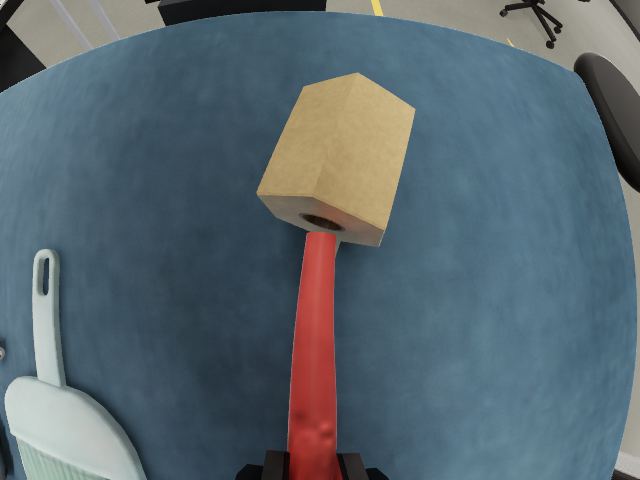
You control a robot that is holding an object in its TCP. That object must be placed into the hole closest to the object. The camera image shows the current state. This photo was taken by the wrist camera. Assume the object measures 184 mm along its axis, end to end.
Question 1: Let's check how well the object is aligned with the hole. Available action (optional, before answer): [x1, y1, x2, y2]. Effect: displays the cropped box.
[210, 190, 400, 380]
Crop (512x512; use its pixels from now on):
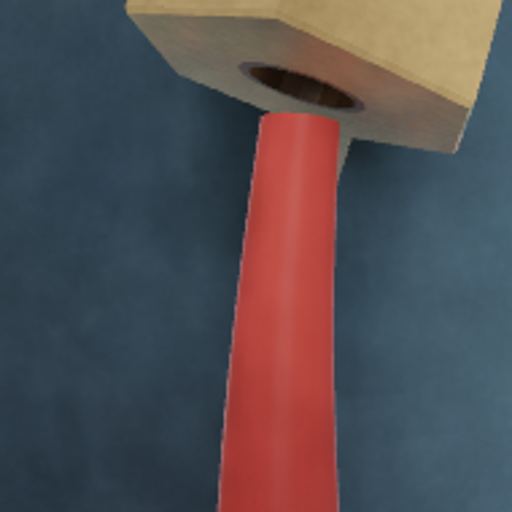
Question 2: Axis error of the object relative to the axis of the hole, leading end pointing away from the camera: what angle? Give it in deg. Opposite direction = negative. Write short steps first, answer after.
If it were straight, the object would be seen about 78° from end-on
It's seen about 79° from end-on
Its back end leans 79 - 78 = 1° further from the camera, so its leading end points nearer to the camera
Final answer: -1
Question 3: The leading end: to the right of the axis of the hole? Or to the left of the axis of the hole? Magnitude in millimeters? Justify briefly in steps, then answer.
Leading end at (300, 120), hole at (301, 88)
Gap along the axis ≈ 3.2 mm
Pushed straight in, it lands at (310, 91)
Its miss has a component of 8.8 px to the right
Scale that way ≈ 9.85 px/mm
Offset = 8.8 / 9.85 = 0.9 mm
Final answer: Right, 0.9 mm
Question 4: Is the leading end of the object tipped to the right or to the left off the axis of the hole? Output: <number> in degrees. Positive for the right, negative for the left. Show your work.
Leading end at (300, 120)
30 mm back along its center line: (277, 419)
If it were straight, that would be at (204, 405)
The difference has a component of 74.2 px to the right
At about 10.17 px/mm, that's 74.2 / 10.17 = 7.3 mm
Its back end leans asin(7.3 / 30) = 14° that way, so its leading end points to the left
Final answer: -14
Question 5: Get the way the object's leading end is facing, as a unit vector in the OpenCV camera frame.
[0.07, -0.98, 0.17]
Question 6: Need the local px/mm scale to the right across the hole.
9.8
